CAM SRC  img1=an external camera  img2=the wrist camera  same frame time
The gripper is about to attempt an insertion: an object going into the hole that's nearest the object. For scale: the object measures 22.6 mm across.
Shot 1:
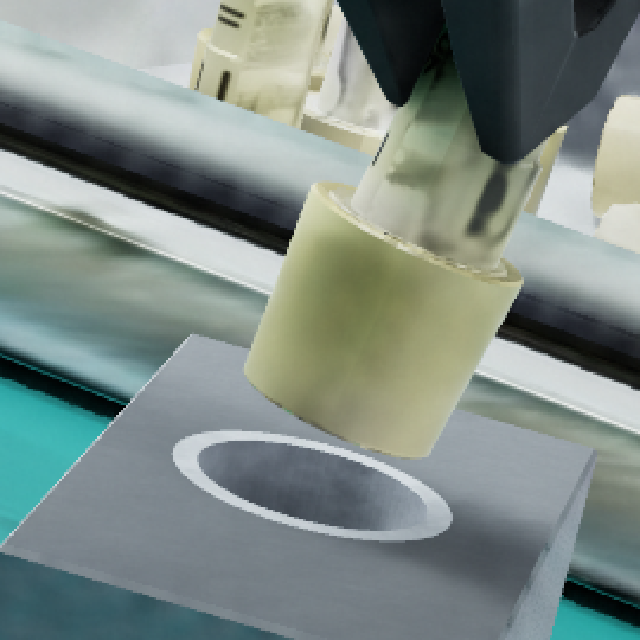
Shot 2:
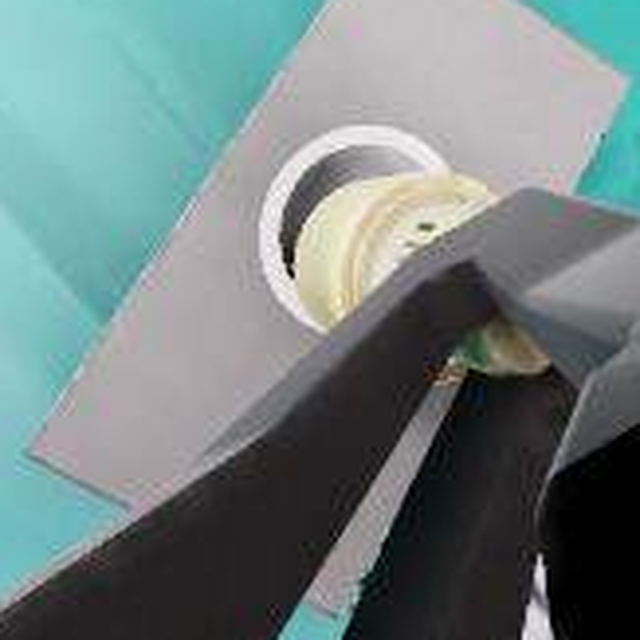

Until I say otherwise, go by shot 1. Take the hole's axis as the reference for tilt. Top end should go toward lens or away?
toward

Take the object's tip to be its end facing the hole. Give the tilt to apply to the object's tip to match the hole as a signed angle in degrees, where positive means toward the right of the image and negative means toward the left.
+11°

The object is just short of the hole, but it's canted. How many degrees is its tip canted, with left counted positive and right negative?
+11°

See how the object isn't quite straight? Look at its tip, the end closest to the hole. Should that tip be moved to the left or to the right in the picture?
Right

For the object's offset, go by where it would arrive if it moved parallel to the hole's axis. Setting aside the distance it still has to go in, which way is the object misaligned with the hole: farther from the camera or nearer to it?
Nearer

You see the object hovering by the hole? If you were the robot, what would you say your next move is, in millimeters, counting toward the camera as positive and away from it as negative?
-3 mm
